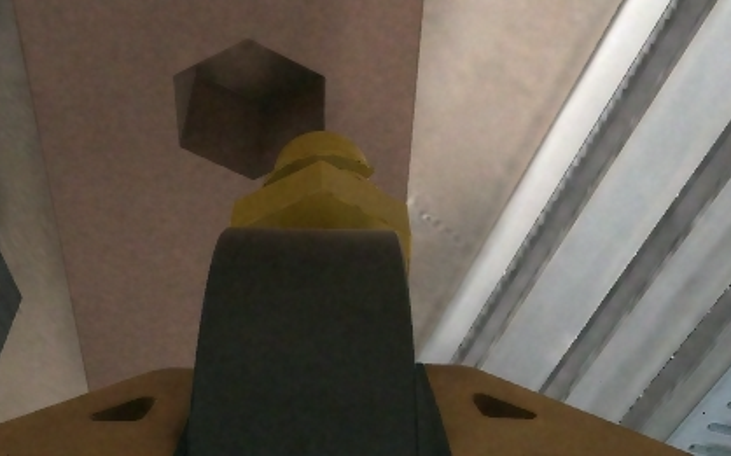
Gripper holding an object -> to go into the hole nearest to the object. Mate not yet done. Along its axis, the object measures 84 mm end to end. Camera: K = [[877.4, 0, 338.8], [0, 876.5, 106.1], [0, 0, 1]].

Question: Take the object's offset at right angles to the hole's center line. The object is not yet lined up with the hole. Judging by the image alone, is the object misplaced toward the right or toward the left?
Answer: Toward the right

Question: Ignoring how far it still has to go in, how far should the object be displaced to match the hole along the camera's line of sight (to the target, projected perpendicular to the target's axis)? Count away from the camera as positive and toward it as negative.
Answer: -2 mm

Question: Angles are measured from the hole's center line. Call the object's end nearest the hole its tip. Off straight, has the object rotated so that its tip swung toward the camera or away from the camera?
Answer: Away from the camera

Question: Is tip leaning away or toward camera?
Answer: away

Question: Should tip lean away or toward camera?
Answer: toward
